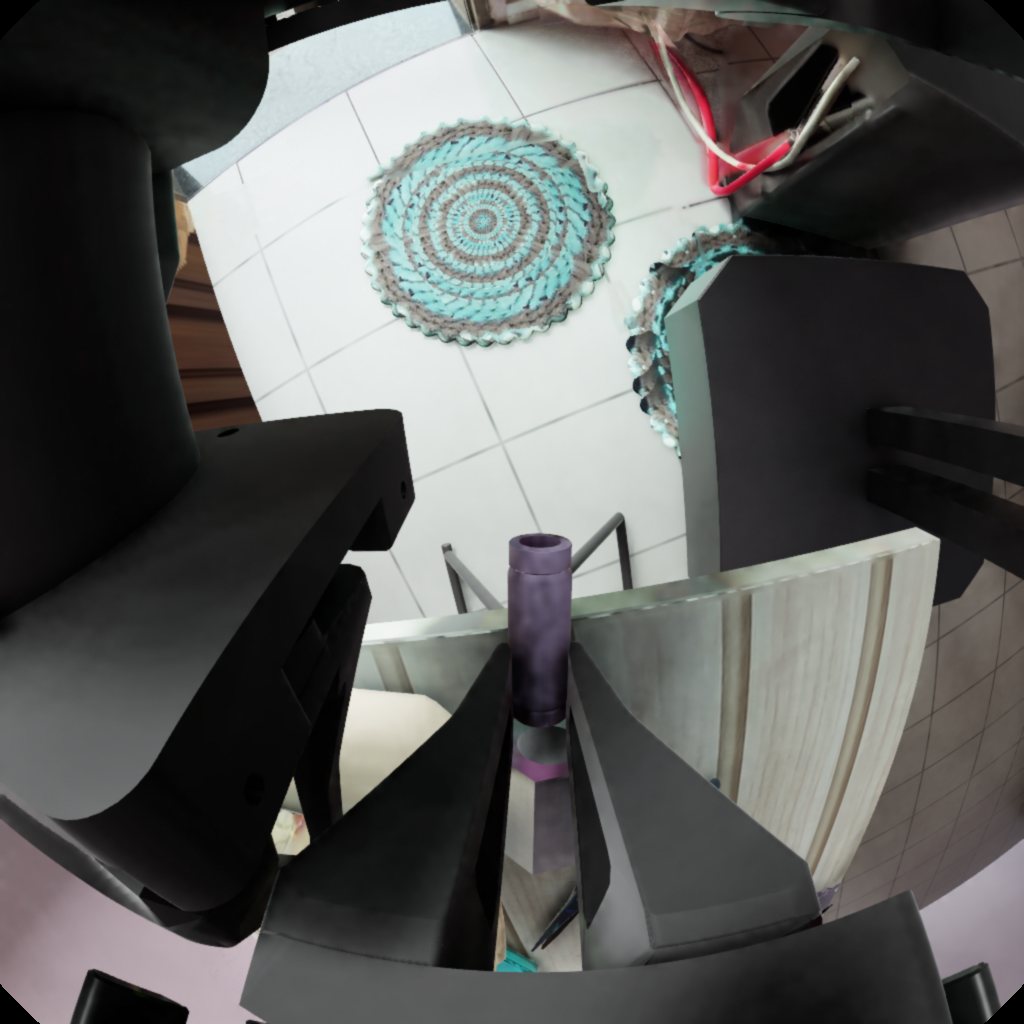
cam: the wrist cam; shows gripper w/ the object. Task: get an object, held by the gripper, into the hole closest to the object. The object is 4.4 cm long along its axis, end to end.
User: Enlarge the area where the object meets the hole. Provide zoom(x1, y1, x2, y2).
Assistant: zoom(360, 470, 710, 820)
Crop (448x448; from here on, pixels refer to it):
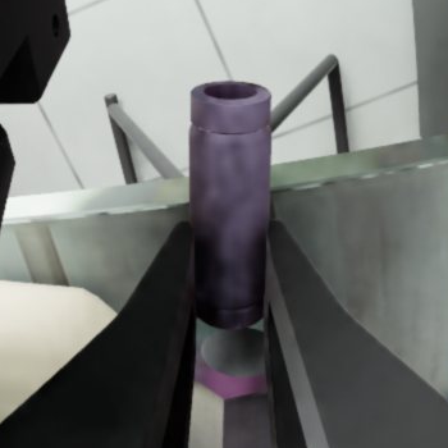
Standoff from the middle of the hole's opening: 6.1 mm
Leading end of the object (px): (229, 310)
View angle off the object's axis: 51.5 degrees
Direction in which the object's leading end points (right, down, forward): [0.02, 0.97, 0.25]
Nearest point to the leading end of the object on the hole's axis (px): (241, 326)
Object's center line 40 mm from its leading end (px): (230, 114)
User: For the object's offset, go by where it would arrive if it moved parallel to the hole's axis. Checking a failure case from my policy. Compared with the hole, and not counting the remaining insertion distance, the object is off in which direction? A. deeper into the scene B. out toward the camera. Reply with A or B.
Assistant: A
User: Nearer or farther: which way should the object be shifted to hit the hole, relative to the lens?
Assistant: Nearer
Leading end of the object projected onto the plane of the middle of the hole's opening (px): (229, 333)
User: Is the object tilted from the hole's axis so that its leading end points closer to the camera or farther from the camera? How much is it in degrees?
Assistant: Closer, 0.6 degrees
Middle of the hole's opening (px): (240, 350)
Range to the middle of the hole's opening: 12.0 cm
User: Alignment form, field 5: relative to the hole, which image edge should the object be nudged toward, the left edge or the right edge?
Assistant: Right edge
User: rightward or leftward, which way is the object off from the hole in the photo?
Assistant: leftward
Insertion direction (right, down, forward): [0.01, 0.97, 0.26]
